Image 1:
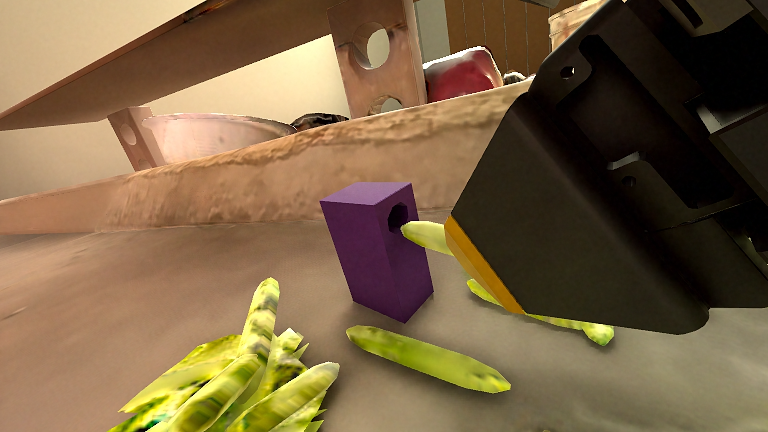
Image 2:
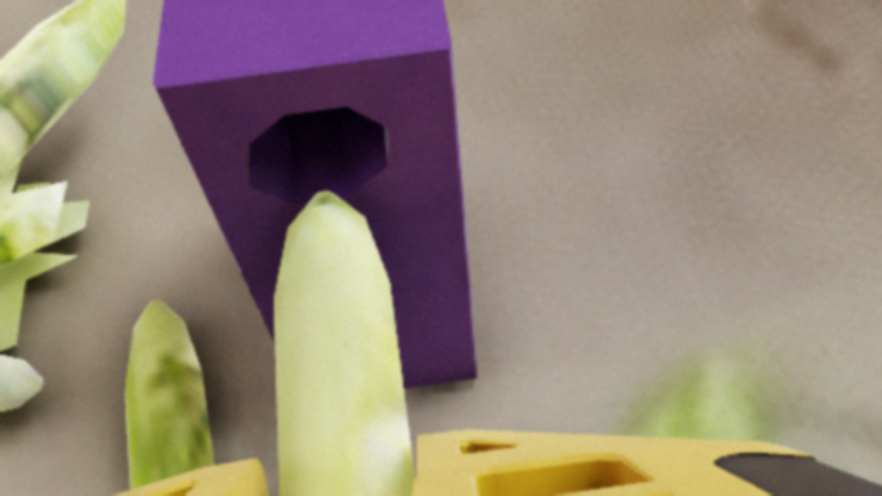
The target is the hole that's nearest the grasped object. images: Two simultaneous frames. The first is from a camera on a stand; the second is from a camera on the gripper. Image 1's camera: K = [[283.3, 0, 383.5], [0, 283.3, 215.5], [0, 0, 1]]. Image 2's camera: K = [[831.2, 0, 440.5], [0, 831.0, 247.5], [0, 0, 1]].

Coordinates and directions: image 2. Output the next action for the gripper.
Tilt the grasped object's back end 6.5° closer to the camera, pivoting on its leading end. Shift the grasped object 0.53 cm closer to the camera. Then slide it straight in.
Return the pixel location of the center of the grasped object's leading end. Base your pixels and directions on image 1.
(401, 227)
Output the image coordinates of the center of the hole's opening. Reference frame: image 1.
(398, 218)
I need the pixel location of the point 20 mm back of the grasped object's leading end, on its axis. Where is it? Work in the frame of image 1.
(434, 236)
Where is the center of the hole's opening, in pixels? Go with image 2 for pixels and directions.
(317, 158)
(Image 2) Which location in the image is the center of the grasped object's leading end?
(323, 194)
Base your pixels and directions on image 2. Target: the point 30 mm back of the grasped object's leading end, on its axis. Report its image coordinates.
(342, 437)
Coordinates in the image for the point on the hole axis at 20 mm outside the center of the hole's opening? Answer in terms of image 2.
(323, 302)
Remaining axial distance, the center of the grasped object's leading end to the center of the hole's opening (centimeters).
0.10 cm
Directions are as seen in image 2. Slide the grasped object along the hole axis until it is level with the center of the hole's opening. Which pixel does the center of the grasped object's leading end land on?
(323, 188)
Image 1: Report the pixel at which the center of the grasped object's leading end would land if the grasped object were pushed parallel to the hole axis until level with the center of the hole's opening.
(400, 227)
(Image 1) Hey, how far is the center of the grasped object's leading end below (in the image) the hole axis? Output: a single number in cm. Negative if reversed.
0.47
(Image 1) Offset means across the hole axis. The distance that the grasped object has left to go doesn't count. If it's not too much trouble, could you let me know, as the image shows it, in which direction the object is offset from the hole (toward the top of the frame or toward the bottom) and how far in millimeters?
Toward the bottom of the frame, 4.7 mm
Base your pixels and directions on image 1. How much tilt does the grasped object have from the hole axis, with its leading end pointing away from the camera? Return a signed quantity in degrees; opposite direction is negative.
-3.9
